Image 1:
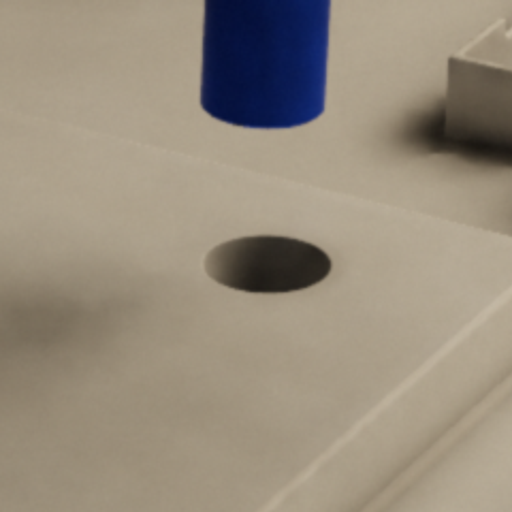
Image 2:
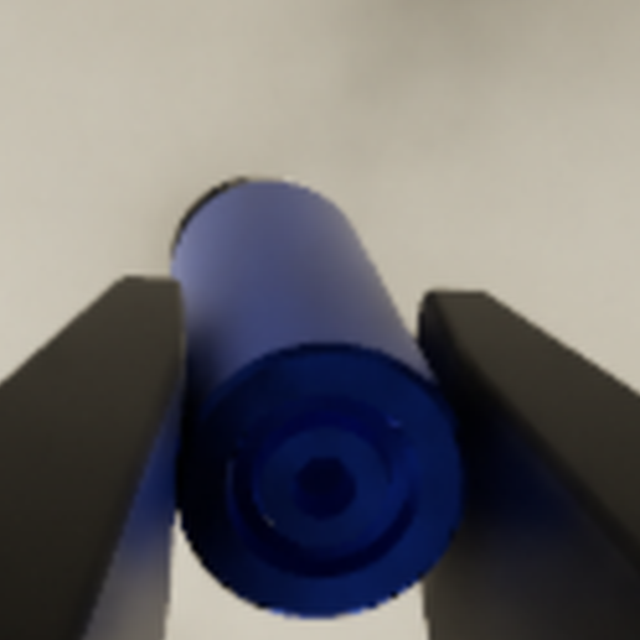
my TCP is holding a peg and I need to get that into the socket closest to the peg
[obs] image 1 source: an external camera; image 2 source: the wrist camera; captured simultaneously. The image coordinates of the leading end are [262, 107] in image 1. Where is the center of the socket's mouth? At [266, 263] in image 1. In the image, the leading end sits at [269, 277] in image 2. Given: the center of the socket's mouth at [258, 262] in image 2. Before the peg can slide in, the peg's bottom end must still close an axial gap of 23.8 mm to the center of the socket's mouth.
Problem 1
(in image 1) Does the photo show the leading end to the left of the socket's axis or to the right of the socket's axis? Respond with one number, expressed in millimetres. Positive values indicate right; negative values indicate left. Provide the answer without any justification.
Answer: -1.0
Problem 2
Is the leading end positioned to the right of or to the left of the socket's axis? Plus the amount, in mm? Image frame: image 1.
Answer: 1.0 mm left
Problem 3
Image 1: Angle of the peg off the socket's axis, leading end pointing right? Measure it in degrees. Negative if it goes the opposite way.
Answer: -2
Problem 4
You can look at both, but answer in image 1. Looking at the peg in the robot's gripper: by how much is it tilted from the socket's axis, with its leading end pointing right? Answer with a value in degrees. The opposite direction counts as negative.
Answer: -2
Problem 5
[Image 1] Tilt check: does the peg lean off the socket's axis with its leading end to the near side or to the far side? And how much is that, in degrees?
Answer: 4° to the near side
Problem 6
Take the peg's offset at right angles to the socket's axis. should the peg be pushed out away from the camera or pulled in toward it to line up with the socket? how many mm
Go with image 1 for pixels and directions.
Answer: pushed out away from the camera, 2.4 mm
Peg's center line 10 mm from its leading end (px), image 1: [265, 35]
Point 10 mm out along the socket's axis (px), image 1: [268, 195]
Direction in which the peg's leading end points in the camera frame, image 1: [-0.04, 0.91, 0.42]
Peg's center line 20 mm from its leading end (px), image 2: [286, 343]
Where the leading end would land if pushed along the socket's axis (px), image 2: [255, 235]
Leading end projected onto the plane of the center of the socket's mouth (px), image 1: [259, 271]
